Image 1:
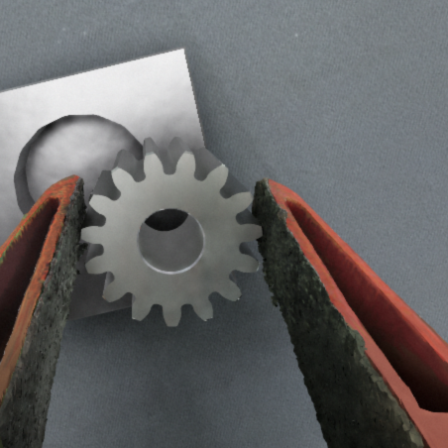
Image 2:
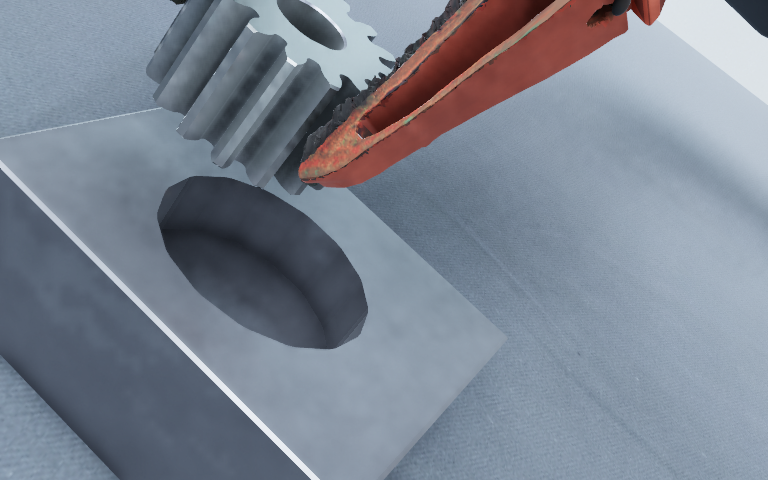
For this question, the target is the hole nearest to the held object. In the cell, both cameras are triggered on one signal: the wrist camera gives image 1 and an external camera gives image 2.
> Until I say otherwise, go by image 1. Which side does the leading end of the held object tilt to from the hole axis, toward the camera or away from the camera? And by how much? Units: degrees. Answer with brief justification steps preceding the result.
If it were straight, the held object would be seen about 19° from end-on
It's seen about 19° from end-on
Its back end leans 19 - 19 = 0°
So: 0°
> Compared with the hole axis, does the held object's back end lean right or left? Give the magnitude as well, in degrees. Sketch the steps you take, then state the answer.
Leading end at x=163, y=206
20 mm back along its center line: x=169, y=232
If it were straight, that would be at x=173, y=232
The difference has a component of 4.3 px left
At about 4.09 px/mm, that's 4.3 / 4.09 = 1.1 mm
Its back end leans asin(1.1 / 20) = 3° that way, so its leading end points right
So: left, 3°
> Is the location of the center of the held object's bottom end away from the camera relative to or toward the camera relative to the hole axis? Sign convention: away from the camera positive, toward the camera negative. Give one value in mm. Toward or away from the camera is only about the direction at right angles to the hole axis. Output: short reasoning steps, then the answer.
Image 1: leading end at x=163, y=206, hole at x=83, y=183
Image 2: leading end at x=242, y=118, hole at x=268, y=257
Let g be the gap along the axis, d the offset away from image 1's camera, and s the offset to the right in image 1
s ≈ 25.1 mm
In image 1 it looks -1.9 mm out along the axis: 0.27 g + 0.89 d - 0.35 s = -1.9
In image 2 it looks 19.6 mm out along the axis: 0.85 g + 0.46 d + 0.25 s = 19.6
Solving: g = 13.7 mm, d = 3.6 mm
So: 3.6
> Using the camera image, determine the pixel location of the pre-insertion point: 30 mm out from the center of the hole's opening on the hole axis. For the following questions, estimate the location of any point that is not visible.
x=71, y=214
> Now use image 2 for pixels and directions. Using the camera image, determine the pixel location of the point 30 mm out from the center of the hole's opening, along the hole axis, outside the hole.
x=351, y=142
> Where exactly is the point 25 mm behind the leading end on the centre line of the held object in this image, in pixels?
x=311, y=22
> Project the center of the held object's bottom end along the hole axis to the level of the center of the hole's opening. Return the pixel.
x=210, y=168
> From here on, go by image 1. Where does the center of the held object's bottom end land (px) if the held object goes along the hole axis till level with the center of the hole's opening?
x=159, y=193
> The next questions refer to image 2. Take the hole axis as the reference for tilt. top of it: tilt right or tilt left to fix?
left
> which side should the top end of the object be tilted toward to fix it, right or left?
left
